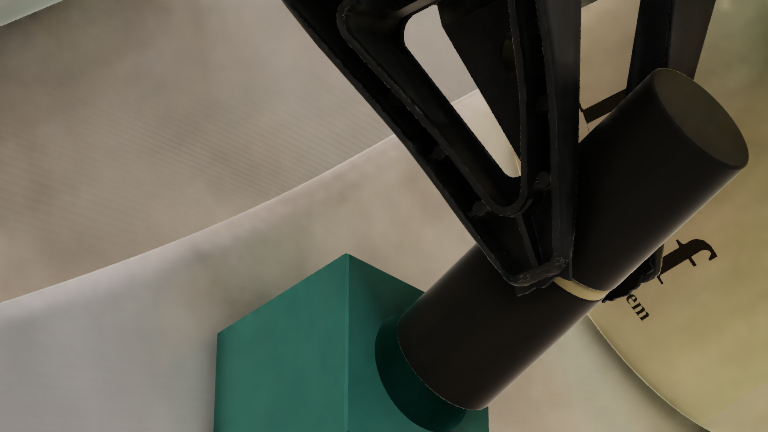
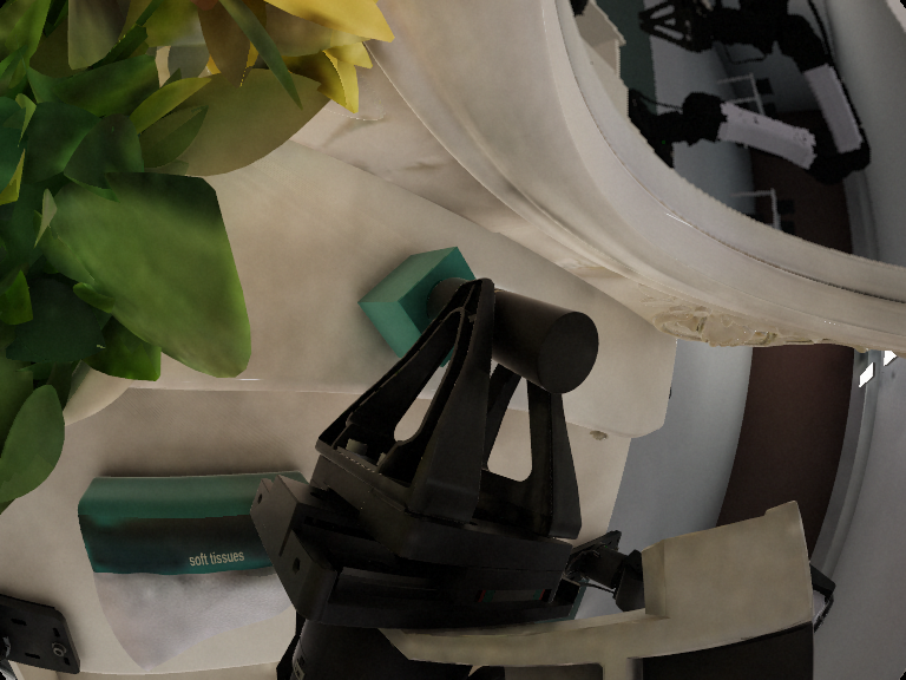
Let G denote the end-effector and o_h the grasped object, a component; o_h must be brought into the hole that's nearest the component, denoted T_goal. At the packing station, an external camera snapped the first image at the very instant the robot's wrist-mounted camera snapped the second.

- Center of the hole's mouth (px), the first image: [422, 372]
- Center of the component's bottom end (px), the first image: [443, 361]
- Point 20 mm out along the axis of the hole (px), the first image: [493, 332]
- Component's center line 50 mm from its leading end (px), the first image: [613, 199]
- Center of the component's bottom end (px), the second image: [452, 304]
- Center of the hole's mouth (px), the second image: [449, 305]
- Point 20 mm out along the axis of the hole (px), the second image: [478, 306]
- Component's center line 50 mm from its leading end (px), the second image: [520, 333]
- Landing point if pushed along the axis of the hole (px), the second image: [446, 304]
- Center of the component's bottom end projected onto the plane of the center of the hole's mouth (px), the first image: [427, 370]

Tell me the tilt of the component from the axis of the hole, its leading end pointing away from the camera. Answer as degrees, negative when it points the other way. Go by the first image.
-9

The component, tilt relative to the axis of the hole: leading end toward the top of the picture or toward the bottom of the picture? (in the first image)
Down

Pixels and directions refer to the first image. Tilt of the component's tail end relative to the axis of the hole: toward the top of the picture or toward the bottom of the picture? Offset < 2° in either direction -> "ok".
Up

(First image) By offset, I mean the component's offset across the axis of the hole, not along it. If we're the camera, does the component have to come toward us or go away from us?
toward us

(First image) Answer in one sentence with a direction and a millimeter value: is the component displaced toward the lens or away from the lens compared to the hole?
It is displaced 1.7 mm away from the lens.

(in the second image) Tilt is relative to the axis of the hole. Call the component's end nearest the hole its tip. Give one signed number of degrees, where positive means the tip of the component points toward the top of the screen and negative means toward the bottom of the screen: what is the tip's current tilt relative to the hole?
11

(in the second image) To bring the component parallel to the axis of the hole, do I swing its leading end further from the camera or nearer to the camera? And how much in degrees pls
Nearer, 11°

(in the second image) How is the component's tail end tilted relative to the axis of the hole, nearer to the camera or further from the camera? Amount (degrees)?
Nearer, 11°
